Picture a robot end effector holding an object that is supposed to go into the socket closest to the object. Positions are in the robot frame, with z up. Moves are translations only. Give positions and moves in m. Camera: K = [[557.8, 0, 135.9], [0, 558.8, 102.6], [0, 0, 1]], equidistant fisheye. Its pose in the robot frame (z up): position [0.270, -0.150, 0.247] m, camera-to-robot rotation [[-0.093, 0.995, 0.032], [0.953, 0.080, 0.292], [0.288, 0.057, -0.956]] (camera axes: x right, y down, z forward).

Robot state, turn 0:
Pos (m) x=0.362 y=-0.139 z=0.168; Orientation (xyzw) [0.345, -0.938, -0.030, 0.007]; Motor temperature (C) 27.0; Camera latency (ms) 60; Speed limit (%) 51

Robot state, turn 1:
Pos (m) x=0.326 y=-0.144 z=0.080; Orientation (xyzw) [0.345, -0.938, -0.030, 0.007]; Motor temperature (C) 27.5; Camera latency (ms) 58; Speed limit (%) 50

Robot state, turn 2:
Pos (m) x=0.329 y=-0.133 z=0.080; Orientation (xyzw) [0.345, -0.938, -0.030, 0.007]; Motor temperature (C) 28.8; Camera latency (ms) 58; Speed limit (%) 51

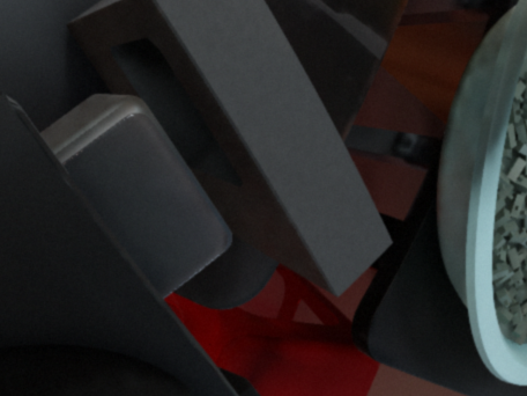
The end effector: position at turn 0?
x=0.362 y=-0.139 z=0.168

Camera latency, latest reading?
58 ms

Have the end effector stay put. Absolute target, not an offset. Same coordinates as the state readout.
x=0.329 y=-0.133 z=0.080
